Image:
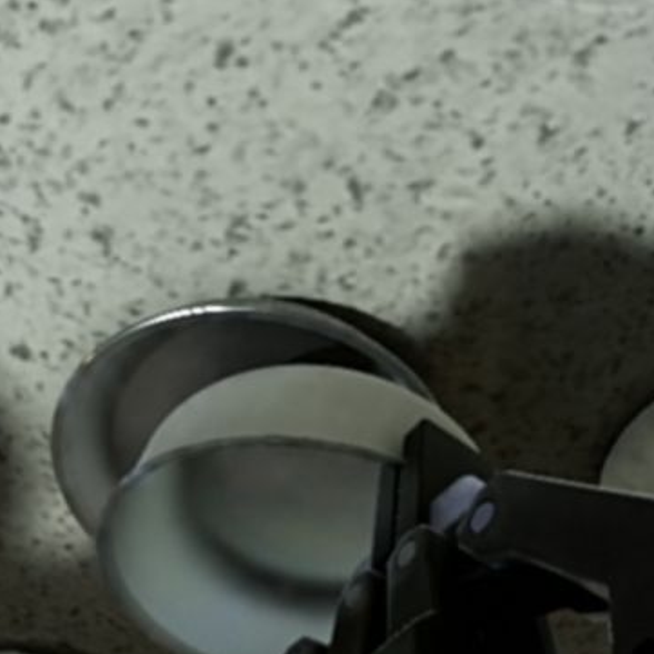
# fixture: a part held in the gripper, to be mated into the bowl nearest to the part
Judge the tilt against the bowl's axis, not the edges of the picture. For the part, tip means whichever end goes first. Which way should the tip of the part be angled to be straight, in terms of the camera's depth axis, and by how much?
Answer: Away from the camera, 2°
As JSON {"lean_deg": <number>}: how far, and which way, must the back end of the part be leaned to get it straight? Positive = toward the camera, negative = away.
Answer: {"lean_deg": 2}
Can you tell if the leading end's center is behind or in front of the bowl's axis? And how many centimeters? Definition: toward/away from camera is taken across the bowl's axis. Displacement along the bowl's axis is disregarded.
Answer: In front, 1.3 cm
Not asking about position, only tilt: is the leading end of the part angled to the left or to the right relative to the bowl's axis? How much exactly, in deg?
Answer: Right, 7 deg
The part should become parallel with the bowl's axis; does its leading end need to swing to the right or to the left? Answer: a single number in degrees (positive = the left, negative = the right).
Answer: +7
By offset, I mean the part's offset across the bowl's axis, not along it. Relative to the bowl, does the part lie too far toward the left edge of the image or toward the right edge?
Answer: It lies too far toward the right edge.
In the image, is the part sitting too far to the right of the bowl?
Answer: Yes
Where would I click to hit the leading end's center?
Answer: (321, 488)
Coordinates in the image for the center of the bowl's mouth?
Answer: (249, 488)
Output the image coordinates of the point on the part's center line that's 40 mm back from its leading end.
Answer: (305, 594)
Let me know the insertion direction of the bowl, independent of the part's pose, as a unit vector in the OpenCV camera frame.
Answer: [-0.10, -0.43, 0.90]
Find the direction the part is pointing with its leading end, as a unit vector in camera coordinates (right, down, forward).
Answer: [0.02, -0.45, 0.89]
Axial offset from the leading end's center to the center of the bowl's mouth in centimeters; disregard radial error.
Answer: 1.2 cm
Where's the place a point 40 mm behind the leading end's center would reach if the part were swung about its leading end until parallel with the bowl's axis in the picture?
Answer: (324, 592)
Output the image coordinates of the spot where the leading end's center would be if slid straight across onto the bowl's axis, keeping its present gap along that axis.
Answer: (246, 515)
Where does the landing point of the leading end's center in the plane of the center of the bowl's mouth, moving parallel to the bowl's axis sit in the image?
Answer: (320, 462)
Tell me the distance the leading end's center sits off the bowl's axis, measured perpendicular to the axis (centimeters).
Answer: 2.6 cm
